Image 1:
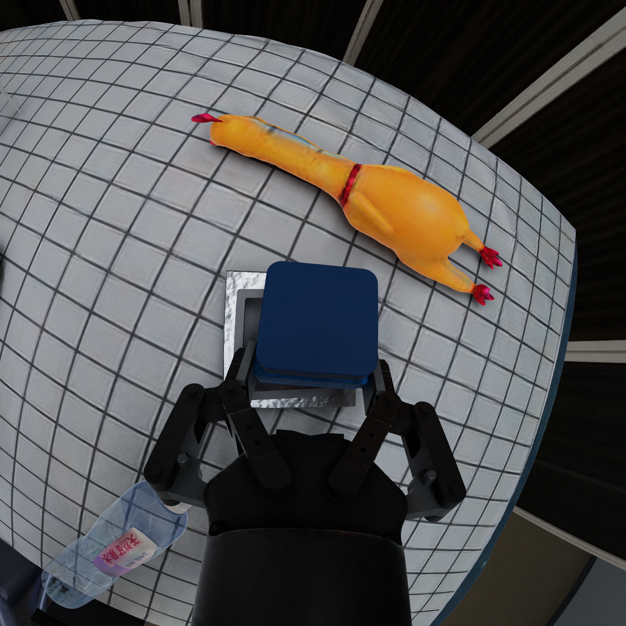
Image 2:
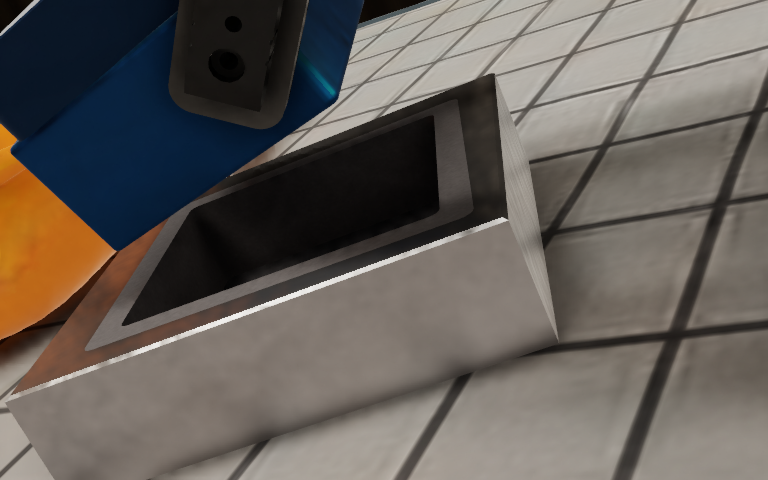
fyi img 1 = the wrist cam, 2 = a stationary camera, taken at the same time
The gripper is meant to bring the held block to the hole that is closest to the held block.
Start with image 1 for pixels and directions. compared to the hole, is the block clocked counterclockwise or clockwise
clockwise

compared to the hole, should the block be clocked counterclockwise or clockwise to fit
counterclockwise

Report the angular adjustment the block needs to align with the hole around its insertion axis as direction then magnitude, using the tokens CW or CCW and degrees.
CCW 8.0

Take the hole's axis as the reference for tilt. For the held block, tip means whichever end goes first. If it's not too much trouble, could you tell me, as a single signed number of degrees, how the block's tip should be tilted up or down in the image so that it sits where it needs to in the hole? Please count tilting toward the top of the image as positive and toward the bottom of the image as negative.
+15.3°

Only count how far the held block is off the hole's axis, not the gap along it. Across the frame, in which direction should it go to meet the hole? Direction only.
left

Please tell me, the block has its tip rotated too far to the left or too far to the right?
Too far to the right.

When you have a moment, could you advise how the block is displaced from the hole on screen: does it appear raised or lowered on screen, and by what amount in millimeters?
Raised, 4 mm

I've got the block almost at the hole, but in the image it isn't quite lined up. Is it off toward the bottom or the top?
top

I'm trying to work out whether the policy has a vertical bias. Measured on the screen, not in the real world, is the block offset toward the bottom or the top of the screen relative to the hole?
Top
